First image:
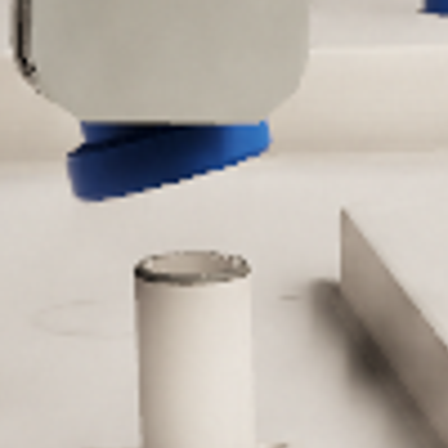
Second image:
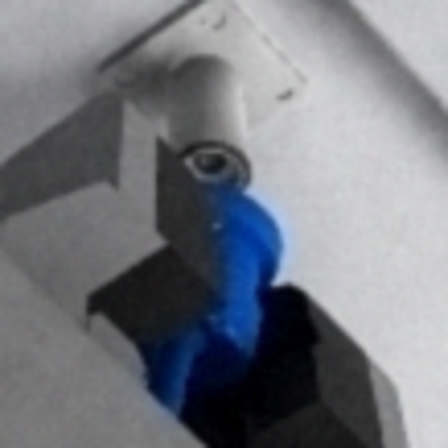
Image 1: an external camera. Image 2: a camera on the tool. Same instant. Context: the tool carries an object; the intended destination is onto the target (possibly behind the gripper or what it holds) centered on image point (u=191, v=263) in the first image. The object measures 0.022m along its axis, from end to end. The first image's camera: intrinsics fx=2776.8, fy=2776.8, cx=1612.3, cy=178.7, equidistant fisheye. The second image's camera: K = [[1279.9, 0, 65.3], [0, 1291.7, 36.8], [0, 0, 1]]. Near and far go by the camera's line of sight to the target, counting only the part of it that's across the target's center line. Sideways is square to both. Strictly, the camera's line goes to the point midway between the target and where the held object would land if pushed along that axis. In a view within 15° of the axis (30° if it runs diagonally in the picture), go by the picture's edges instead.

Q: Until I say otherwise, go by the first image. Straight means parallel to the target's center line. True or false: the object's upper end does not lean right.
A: true
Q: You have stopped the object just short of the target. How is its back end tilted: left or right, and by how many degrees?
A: Left, 14°
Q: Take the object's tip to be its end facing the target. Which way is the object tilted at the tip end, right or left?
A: Right
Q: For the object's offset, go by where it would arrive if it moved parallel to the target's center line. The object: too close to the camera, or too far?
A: Too close
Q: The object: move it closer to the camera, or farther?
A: Farther
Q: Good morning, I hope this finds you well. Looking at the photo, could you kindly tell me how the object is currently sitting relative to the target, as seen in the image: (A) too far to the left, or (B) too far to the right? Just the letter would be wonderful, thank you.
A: A
